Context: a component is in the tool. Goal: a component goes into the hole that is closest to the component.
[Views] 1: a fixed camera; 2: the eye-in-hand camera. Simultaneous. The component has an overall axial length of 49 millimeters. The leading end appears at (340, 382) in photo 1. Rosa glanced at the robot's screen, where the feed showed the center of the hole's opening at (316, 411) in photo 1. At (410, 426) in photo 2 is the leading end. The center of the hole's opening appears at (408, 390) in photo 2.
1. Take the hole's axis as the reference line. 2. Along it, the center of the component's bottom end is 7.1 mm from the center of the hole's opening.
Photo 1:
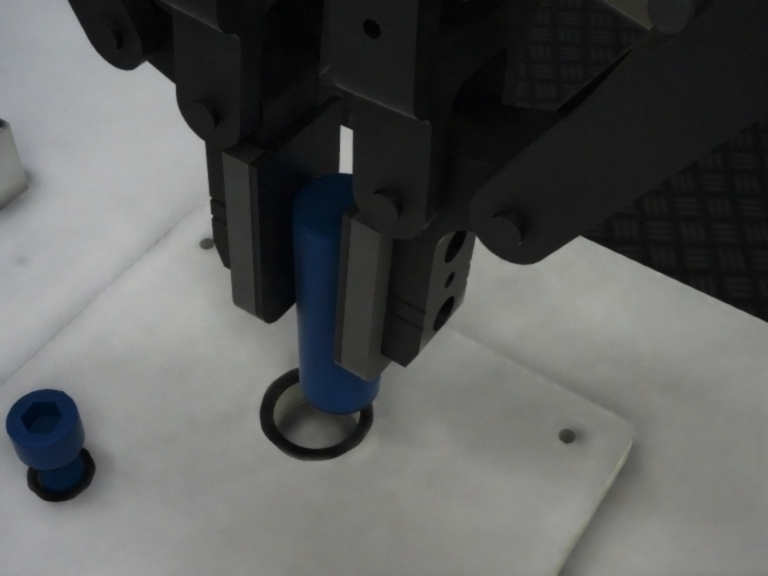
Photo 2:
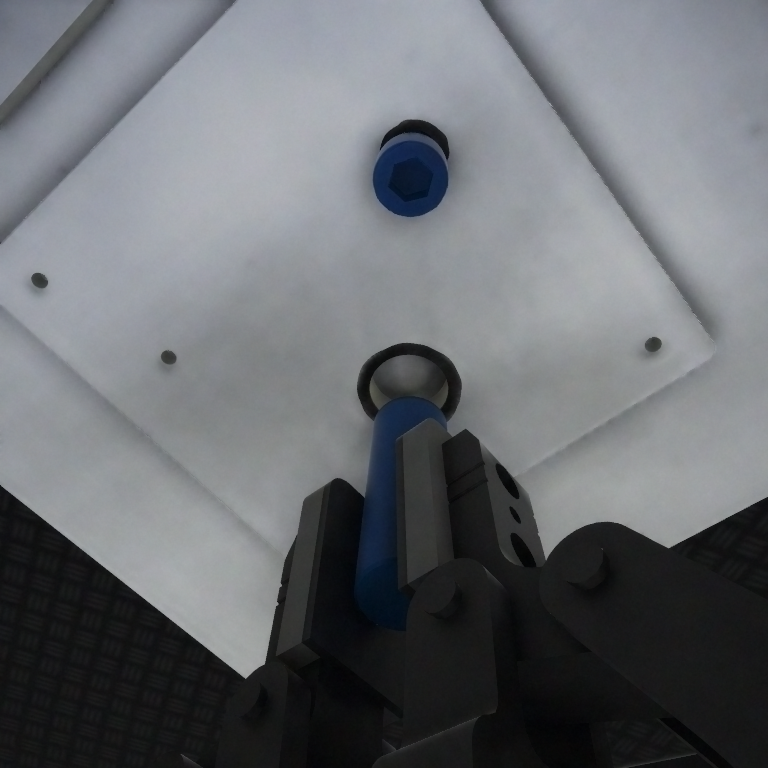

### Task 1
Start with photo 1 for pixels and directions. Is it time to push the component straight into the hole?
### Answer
No. Move the component 0.47 cm to the left and 0.17 cm nearer to the camera. Then guide it straight in.
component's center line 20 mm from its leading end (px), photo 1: (340, 318)
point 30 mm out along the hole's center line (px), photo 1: (313, 316)
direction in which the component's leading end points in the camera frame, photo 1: [-0.03, 0.65, 0.76]
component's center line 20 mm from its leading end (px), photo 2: (408, 483)
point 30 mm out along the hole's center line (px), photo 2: (405, 470)
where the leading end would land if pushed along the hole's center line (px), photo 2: (410, 409)
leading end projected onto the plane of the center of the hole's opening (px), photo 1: (340, 403)
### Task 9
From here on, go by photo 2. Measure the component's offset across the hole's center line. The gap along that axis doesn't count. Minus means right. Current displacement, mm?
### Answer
-0.6 mm
